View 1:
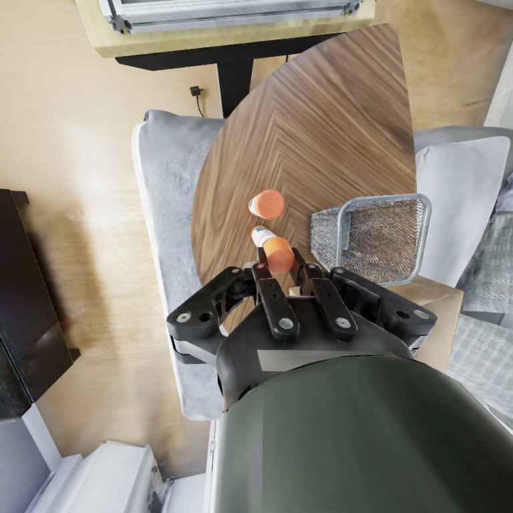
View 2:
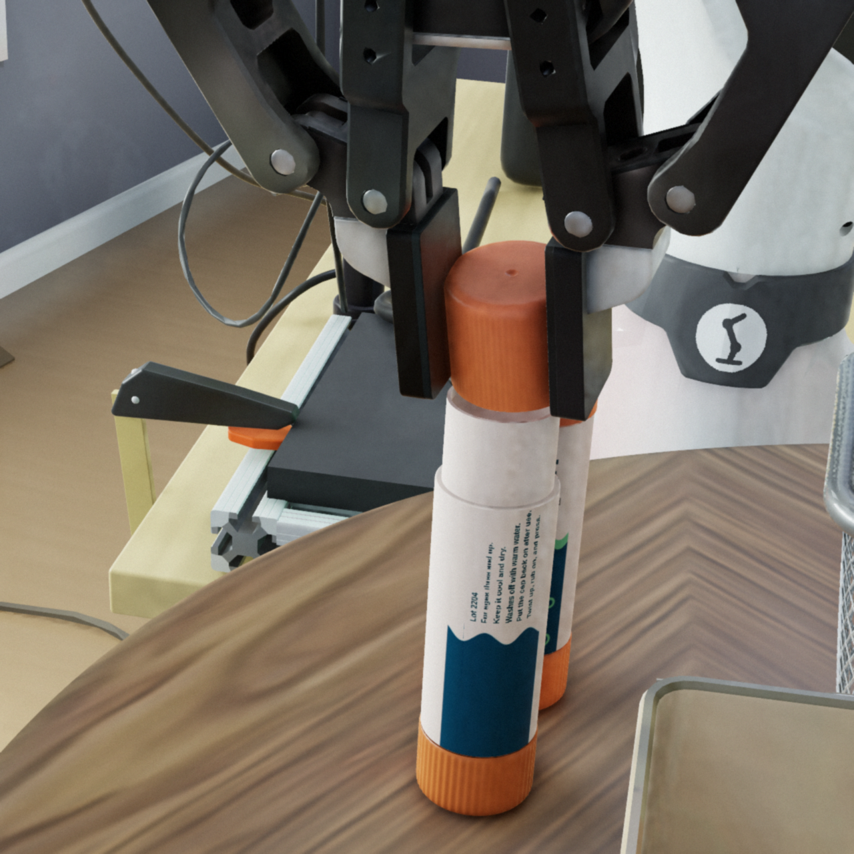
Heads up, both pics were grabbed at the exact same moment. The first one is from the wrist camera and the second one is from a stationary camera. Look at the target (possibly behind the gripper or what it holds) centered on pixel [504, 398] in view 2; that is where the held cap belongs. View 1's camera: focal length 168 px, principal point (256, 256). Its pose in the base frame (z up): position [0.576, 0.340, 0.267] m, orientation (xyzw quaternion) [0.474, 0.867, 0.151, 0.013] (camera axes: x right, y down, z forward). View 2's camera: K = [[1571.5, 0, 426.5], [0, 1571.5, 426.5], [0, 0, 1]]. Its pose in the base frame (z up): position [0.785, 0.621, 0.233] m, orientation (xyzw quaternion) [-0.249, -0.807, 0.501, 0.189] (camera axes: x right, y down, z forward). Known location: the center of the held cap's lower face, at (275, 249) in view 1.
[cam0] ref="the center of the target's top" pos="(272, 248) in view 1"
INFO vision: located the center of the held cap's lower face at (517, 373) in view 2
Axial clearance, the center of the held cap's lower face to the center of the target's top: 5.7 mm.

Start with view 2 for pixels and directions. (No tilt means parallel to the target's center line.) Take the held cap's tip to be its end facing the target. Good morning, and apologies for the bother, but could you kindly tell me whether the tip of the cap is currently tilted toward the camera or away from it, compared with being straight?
Away
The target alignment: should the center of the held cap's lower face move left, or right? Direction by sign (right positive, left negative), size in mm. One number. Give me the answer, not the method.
-2.4
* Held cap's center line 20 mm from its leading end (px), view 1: (279, 259)
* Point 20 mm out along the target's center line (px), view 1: (277, 253)
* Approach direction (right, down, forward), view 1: [-0.12, -0.27, 0.95]
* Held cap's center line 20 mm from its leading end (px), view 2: (512, 291)
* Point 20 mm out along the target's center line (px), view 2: (511, 308)
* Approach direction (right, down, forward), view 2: [-0.05, 0.90, 0.43]
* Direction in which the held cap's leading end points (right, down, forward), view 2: [0.08, 0.80, 0.60]
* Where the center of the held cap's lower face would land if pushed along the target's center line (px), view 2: (515, 398)
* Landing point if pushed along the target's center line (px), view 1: (274, 248)
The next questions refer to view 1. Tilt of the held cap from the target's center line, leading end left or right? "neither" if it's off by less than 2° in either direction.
Right
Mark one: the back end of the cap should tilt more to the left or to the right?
right
